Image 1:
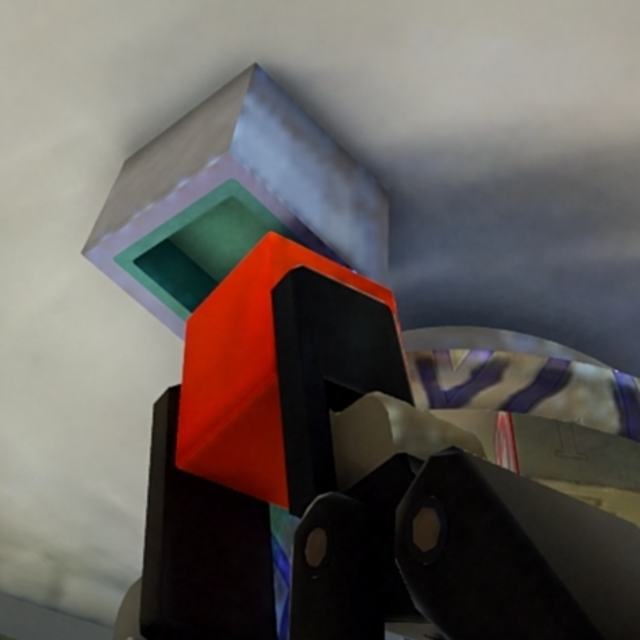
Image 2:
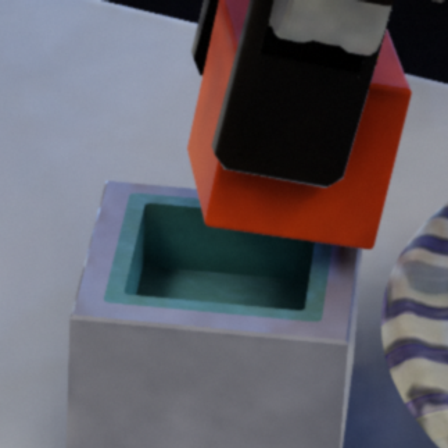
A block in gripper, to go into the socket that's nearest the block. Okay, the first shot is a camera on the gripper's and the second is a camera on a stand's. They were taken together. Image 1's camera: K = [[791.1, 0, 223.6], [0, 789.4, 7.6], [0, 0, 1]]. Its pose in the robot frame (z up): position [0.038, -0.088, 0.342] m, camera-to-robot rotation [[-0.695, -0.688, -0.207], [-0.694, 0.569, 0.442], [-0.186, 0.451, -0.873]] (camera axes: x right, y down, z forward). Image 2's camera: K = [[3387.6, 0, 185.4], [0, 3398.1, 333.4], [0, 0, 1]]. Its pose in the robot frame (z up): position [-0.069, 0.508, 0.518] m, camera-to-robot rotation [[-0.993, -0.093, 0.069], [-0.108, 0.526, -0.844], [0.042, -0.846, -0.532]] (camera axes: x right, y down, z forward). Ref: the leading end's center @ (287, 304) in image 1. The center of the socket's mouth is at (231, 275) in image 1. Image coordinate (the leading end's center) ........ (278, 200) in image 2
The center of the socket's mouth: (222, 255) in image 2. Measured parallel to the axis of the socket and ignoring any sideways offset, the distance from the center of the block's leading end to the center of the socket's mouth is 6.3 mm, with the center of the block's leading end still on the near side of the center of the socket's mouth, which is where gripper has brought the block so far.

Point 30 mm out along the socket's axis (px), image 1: (200, 403)
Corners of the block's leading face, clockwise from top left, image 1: (269, 228), (393, 289), (303, 371), (184, 319)
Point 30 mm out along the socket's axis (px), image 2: (231, 99)
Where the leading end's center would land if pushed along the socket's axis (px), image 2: (275, 232)
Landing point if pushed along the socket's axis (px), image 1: (291, 280)

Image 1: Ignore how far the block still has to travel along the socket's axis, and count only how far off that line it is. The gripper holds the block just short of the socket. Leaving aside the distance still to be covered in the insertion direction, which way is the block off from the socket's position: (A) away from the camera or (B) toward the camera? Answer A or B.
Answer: B

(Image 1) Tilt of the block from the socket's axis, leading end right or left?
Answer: Left

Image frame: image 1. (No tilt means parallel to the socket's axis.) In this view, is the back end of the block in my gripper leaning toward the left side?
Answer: No

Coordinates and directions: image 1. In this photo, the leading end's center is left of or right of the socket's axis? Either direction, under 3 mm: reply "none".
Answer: Right

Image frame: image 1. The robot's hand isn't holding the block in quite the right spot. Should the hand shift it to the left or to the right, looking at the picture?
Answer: It should shift it to the left.

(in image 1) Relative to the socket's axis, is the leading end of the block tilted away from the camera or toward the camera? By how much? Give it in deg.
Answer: Toward, 1.0°

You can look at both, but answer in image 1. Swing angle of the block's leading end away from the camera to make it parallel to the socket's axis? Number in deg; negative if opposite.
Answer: 1.0

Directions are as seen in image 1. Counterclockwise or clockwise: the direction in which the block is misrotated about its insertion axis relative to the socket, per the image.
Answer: counterclockwise

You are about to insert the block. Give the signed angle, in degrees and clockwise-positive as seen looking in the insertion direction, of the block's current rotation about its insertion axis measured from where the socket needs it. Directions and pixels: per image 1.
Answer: -11.6°
